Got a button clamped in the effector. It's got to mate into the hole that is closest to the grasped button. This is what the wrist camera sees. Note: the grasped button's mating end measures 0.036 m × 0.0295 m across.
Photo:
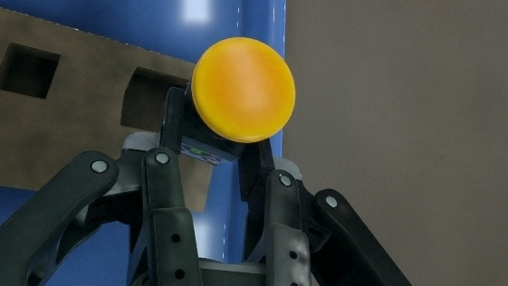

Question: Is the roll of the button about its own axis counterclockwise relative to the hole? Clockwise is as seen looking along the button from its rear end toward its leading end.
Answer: no
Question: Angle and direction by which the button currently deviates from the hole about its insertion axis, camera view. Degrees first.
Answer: 10° clockwise
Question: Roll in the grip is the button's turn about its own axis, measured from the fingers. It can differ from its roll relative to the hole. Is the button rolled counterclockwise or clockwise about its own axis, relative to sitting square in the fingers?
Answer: clockwise
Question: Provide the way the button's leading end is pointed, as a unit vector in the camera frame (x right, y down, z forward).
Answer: [-0.35, 0.39, 0.85]
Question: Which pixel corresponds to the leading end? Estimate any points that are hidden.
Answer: (198, 130)
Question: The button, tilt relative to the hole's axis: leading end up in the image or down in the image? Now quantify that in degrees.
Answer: 11° down
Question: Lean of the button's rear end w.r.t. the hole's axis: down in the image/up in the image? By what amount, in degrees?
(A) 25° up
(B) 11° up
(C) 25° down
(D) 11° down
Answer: B
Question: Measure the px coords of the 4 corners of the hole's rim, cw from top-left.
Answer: (132, 64), (199, 82), (186, 138), (115, 124)
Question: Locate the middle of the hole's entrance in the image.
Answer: (159, 102)
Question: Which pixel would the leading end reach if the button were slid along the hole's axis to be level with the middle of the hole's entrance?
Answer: (184, 130)
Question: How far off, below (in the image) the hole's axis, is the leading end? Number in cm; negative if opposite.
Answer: 1.59
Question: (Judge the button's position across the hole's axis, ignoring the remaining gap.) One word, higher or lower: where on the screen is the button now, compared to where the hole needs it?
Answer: lower
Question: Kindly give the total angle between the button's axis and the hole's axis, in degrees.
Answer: 12
